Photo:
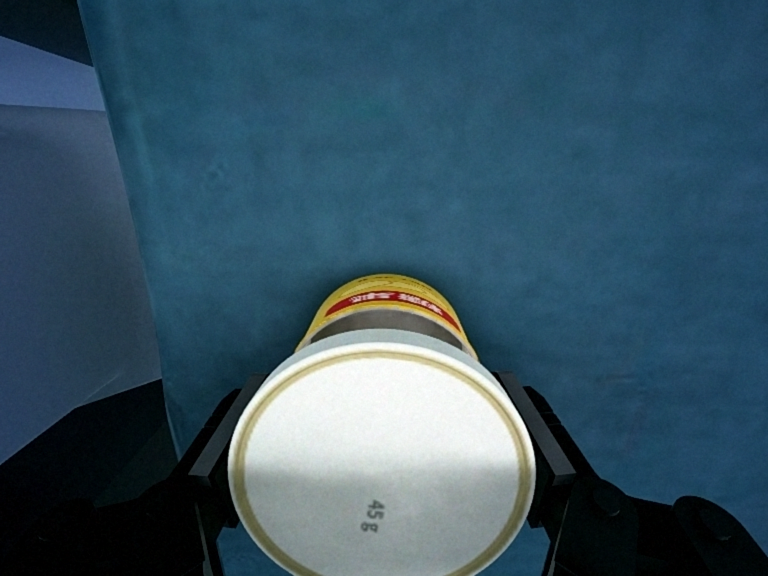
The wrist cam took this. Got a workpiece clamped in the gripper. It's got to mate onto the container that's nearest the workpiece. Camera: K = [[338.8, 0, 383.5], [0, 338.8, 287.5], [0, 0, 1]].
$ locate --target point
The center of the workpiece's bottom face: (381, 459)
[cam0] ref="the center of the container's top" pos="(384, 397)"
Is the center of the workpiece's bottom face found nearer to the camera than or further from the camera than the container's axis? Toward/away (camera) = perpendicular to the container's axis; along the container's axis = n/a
Nearer
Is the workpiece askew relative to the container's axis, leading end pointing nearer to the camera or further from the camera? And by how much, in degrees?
5° further
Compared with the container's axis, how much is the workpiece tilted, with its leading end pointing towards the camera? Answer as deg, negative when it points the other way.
-5
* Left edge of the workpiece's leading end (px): (242, 454)
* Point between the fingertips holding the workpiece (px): (382, 383)
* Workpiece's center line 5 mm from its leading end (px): (380, 473)
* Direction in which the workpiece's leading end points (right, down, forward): [0.02, -0.24, 0.97]
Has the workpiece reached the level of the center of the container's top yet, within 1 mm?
No
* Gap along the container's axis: 30.7 mm
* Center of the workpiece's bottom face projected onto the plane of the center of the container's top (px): (383, 389)
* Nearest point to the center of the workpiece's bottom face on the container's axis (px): (382, 469)
